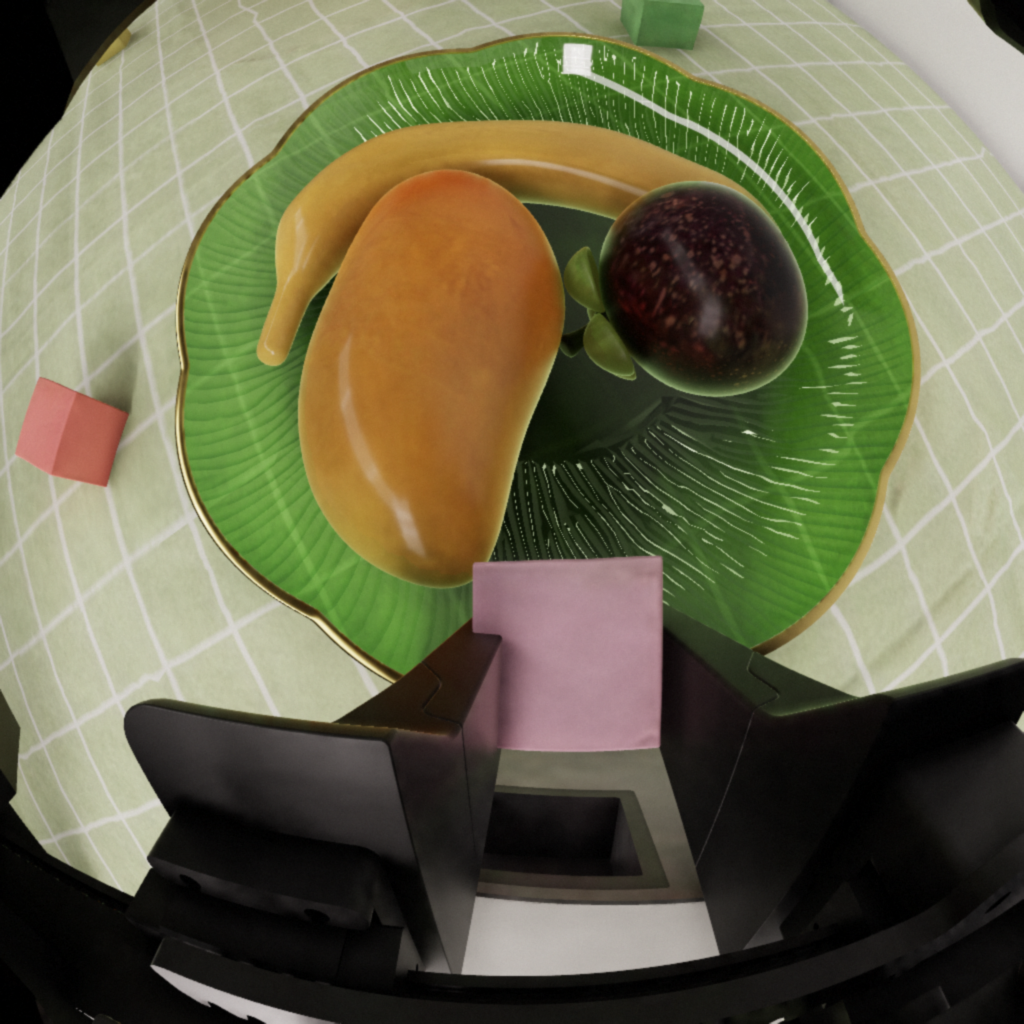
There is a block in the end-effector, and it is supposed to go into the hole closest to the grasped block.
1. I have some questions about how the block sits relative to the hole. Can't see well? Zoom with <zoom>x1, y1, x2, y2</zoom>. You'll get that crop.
<zoom>360, 460, 890, 990</zoom>
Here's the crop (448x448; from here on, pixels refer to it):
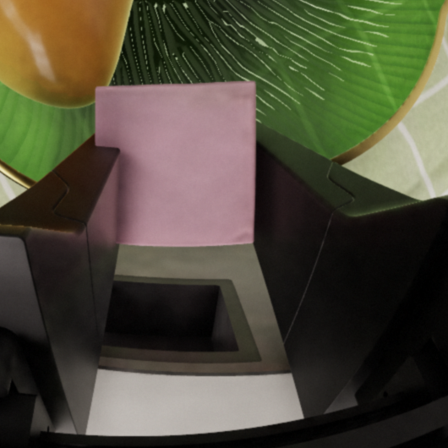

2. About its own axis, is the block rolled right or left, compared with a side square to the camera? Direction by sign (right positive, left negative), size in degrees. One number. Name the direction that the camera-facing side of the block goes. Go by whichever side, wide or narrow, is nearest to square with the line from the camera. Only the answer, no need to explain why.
-6

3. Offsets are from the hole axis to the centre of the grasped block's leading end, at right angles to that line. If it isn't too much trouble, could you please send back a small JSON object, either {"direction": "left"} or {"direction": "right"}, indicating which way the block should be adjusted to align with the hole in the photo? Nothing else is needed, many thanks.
{"direction": "left"}

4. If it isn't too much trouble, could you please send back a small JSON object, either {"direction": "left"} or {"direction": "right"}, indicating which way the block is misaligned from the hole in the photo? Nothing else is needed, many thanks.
{"direction": "right"}

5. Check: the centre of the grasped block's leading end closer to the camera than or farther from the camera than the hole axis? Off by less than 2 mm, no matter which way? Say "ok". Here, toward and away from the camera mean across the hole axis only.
Farther

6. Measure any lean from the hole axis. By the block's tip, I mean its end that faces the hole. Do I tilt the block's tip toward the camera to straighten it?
No.

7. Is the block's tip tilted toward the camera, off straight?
Yes.

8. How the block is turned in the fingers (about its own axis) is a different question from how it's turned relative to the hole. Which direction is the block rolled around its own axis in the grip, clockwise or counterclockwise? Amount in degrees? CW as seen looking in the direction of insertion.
12 degrees clockwise

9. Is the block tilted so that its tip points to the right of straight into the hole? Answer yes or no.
yes

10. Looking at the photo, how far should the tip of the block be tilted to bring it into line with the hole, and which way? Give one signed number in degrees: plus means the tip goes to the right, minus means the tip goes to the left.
-6°

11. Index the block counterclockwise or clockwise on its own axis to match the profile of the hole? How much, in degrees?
9 degrees counterclockwise

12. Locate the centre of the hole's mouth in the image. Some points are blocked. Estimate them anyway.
[160, 312]

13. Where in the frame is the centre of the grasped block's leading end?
[182, 225]

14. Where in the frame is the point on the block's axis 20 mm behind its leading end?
[181, 145]

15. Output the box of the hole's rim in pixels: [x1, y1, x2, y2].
[79, 277, 240, 352]

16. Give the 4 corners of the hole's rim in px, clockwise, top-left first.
[101, 277], [219, 285], [240, 352], [79, 342]

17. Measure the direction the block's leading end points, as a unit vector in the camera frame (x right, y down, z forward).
[0.02, 0.99, -0.15]

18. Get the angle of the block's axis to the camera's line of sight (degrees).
74

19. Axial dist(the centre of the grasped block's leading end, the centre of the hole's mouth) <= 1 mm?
No

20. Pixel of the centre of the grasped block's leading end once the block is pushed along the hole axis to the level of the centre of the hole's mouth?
[172, 308]

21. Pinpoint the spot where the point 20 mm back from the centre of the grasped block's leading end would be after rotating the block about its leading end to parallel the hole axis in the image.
[189, 145]
